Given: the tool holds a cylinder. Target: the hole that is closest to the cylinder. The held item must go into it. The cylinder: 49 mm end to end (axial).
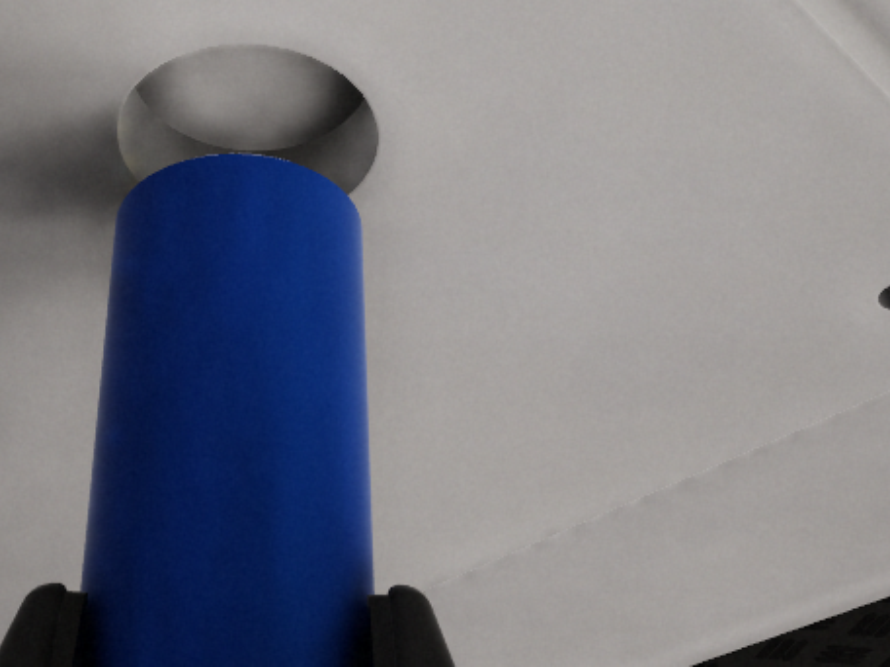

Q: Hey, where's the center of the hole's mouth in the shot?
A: [248, 141]
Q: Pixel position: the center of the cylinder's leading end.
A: [239, 227]
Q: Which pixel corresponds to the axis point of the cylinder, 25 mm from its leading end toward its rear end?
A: [228, 594]
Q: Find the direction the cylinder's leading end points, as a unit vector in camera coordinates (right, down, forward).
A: [-0.01, -0.78, 0.62]
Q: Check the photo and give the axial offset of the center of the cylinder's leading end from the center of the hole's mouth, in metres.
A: 0.0058 m
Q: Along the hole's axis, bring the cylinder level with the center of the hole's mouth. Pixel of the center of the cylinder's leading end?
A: [242, 161]
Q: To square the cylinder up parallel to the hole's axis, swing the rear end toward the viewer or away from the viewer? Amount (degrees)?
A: Toward, 3°
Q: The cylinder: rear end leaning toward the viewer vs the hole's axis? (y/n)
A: No
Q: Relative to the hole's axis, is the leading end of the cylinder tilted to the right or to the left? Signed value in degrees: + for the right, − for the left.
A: -1
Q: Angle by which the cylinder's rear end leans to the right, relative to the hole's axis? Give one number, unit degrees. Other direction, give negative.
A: 1
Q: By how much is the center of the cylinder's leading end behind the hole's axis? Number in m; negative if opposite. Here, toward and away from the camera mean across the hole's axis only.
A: 0.0020
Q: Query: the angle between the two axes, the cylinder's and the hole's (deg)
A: 3°
